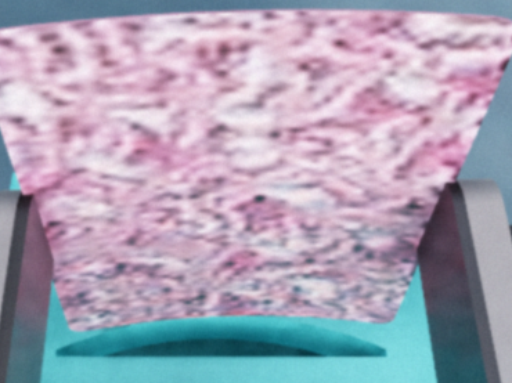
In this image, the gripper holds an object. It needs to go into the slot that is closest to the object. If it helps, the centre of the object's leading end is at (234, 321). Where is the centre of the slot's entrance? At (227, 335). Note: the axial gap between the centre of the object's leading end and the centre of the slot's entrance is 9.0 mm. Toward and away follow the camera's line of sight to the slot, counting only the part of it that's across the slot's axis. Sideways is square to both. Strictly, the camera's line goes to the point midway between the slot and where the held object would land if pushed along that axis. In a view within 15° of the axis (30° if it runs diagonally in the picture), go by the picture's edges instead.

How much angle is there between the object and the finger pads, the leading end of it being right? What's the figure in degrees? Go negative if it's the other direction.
0
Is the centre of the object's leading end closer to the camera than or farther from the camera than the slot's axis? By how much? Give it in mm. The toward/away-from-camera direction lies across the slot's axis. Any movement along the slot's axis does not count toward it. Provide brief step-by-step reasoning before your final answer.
Leading end at (234, 321), slot at (227, 335)
Gap along the axis ≈ 9.0 mm
Pushed straight in, it lands at (227, 338)
Its miss has a component of 2.3 px closer to the camera
Scale that way ≈ 5.7 px/mm
Offset = 2.3 / 5.7 = 0.4 mm
=> closer, 0.4 mm
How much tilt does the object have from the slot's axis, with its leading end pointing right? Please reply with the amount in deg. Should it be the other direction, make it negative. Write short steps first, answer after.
Leading end at (234, 321)
50 mm back along its center line: (244, 185)
If it were straight, that would be at (288, 194)
The difference has a component of 43.7 px left
At about 7.73 px/mm, that's 43.7 / 7.73 = 5.7 mm
Its back end leans asin(5.7 / 50) = 7° that way, so its leading end points right
=> +7
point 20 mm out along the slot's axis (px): (243, 296)
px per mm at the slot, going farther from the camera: 5.7
